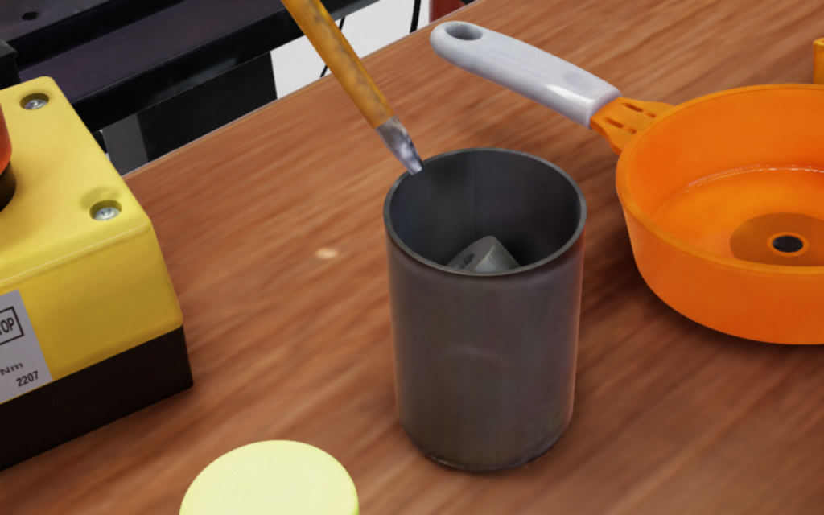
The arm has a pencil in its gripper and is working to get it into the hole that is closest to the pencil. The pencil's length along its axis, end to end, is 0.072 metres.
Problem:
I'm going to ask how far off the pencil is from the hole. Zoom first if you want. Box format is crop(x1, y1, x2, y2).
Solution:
crop(230, 10, 590, 370)
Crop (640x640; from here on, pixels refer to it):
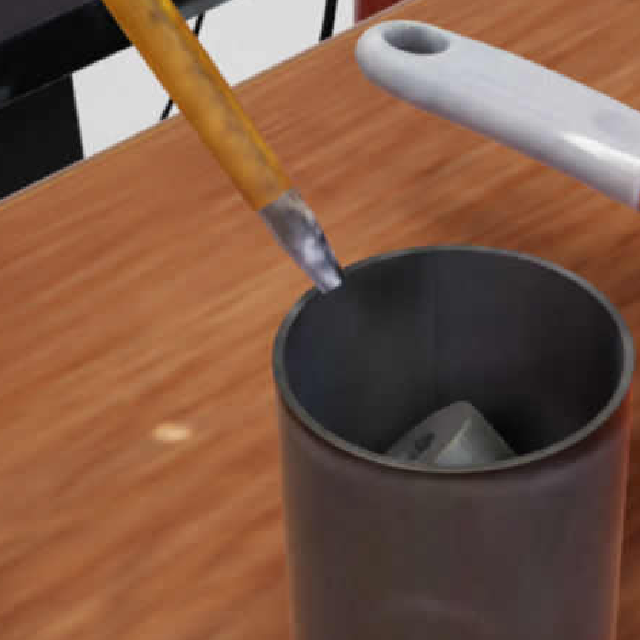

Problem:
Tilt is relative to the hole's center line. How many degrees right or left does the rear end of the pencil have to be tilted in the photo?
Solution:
7° left.

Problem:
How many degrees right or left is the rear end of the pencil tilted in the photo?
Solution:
7° right.

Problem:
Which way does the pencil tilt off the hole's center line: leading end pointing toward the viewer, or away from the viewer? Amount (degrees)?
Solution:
1° toward
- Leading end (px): [334, 285]
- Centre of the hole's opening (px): [413, 452]
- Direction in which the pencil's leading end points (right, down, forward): [0.57, 0.80, 0.21]
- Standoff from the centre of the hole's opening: 22 mm
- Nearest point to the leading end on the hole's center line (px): [294, 319]
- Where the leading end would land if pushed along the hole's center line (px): [452, 418]
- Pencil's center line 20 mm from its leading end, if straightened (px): [224, 160]
